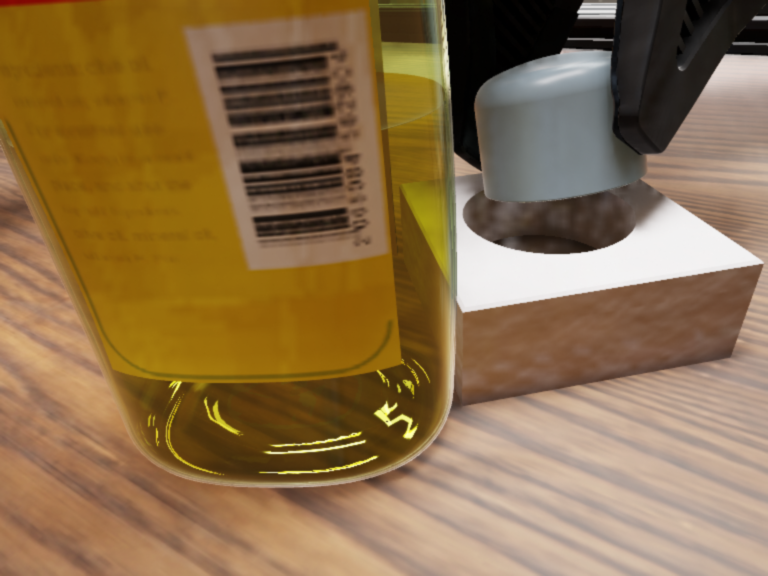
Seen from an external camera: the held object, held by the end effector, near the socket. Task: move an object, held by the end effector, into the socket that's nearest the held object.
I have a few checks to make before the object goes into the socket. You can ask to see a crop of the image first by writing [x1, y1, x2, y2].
[400, 0, 760, 360]
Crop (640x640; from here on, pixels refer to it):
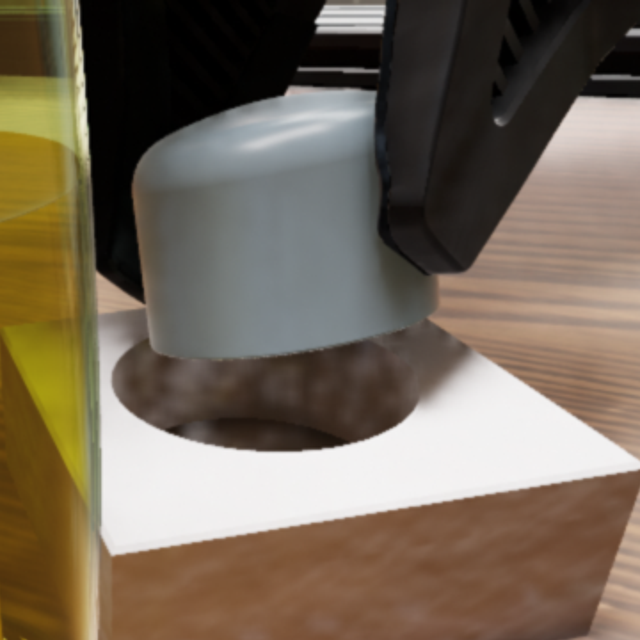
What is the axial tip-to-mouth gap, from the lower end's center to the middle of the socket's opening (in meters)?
0.006
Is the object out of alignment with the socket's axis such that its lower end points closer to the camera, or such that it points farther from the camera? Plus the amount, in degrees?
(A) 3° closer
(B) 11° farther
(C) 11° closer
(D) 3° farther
C
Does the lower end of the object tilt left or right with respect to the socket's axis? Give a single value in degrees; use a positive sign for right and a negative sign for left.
11
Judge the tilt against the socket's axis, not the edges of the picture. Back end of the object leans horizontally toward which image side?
Left
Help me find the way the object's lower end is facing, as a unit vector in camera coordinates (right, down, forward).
[0.20, 0.92, 0.32]
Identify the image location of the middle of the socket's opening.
(260, 377)
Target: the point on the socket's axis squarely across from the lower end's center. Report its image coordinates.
(264, 333)
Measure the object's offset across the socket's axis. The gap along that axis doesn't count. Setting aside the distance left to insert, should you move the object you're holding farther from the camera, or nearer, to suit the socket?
Nearer
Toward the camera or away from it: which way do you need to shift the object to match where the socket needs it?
Toward
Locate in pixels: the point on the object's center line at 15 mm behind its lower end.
(276, 199)
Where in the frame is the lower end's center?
(288, 323)
